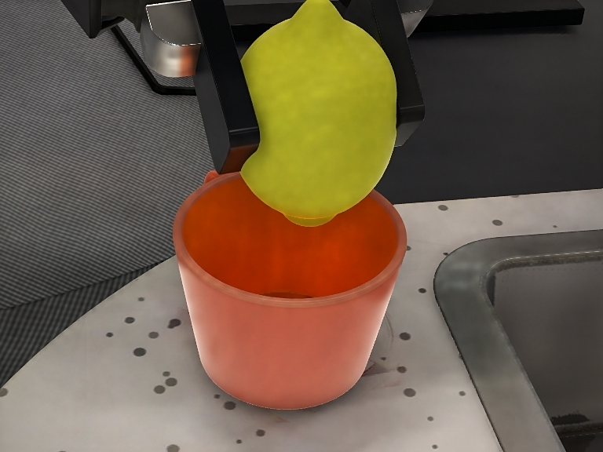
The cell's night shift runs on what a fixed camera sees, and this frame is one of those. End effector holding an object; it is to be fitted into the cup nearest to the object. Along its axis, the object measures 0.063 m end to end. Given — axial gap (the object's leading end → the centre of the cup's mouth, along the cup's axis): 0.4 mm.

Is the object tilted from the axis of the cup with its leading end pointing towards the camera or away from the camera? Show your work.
Leading end at (309, 214)
50 mm back along its center line: (317, 47)
If it were straight, that would be at (321, 34)
The difference has a component of 12.1 px towards the camera
At about 2.05 px/mm, that's 12.1 / 2.05 = 5.9 mm
Its rear end leans asin(5.9 / 50) = 7° that way, so its leading end points away from the camera
So: Away

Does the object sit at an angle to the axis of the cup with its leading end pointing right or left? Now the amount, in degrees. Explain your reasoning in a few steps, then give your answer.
Leading end at (309, 214)
50 mm back along its center line: (317, 47)
If it were straight, that would be at (321, 34)
The difference has a component of 3.8 px left
At about 4.48 px/mm, that's 3.8 / 4.48 = 0.8 mm
Its rear end leans asin(0.8 / 50) = 1° that way, so its leading end points right
So: Right, 1°

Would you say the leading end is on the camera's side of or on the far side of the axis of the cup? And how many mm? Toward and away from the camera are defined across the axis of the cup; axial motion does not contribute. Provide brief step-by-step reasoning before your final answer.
Leading end at (309, 214), cup at (290, 227)
Gap along the axis ≈ 0.4 mm
Pushed straight in, it lands at (309, 215)
Its miss has a component of 13.4 px away from the camera
Scale that way ≈ 2.35 px/mm
Offset = 13.4 / 2.35 = 5.7 mm
So: Far side, 5.7 mm
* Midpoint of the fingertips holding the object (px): (322, 155)
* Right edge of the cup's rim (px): (398, 234)
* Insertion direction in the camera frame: [-0.05, 0.81, 0.59]
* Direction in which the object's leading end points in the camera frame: [-0.03, 0.73, 0.68]
